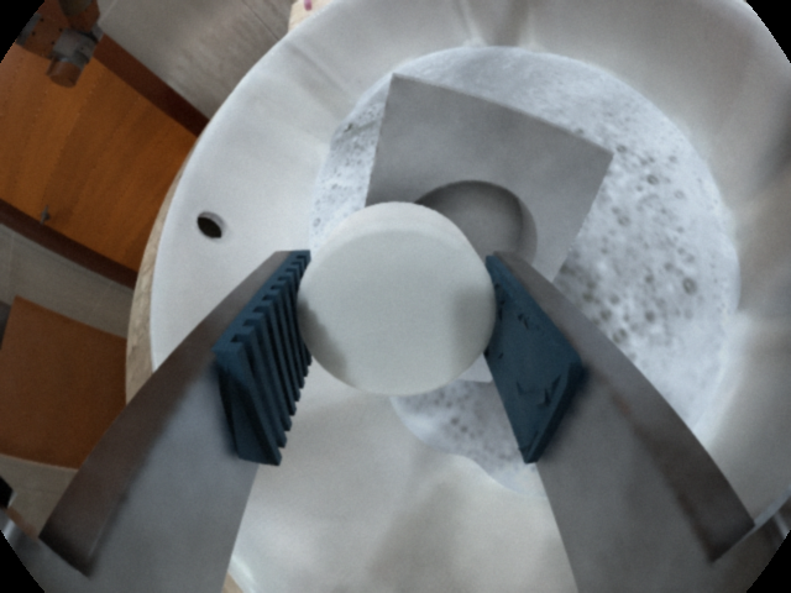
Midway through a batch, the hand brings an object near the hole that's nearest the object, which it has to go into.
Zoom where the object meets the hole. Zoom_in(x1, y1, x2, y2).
zoom_in(140, 40, 630, 530)
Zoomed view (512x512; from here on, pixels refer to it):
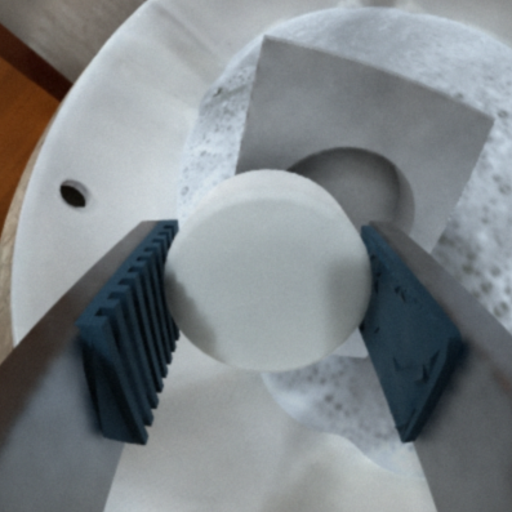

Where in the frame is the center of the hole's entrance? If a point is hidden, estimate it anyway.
(342, 221)

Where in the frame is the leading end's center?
(268, 253)

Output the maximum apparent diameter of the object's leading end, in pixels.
167 px

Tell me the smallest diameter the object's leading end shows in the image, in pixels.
154 px

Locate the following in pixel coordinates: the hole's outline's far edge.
(347, 280)

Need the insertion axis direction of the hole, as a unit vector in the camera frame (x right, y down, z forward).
[0.00, -0.62, 0.79]

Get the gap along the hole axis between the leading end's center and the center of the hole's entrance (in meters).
0.0107 m

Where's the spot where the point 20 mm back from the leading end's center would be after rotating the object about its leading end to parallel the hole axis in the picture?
(268, 313)

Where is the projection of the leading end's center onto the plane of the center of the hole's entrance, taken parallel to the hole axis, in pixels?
(268, 230)

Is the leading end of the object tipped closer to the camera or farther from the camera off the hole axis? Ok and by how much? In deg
farther, 12 degrees

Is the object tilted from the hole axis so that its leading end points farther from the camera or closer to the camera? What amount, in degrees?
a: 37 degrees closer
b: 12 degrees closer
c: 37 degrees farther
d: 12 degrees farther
d

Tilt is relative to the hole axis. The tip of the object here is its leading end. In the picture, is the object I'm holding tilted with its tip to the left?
Yes

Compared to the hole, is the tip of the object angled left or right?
Left.

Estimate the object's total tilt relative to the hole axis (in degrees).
13 degrees
